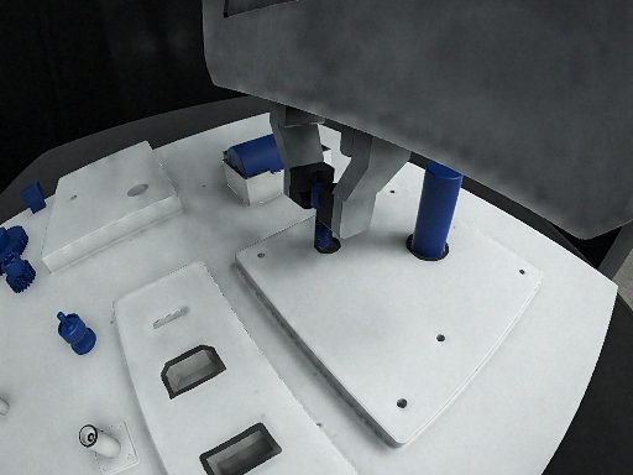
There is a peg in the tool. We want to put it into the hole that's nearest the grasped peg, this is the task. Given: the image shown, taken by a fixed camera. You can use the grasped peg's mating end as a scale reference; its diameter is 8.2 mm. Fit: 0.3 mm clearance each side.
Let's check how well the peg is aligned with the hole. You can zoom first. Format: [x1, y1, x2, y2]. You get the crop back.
[250, 200, 380, 330]
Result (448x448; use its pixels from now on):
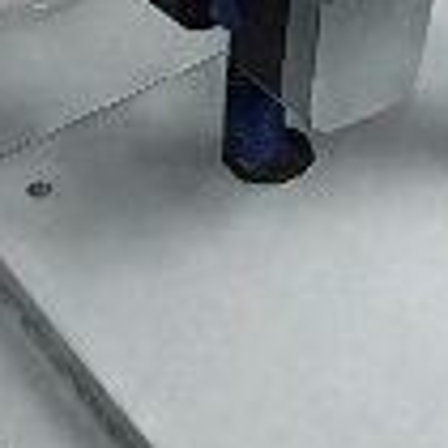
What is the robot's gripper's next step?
Swing the peg's top 5° left and 4° toward the camera, pivoting on its bottom. Move the peg 2 mm right and 1 mm away from the camera. Then guide it straight in.
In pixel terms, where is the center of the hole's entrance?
[268, 152]
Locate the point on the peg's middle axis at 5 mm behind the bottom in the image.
[254, 115]
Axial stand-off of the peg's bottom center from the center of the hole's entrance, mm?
2 mm
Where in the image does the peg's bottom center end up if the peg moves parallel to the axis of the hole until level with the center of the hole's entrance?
[252, 158]
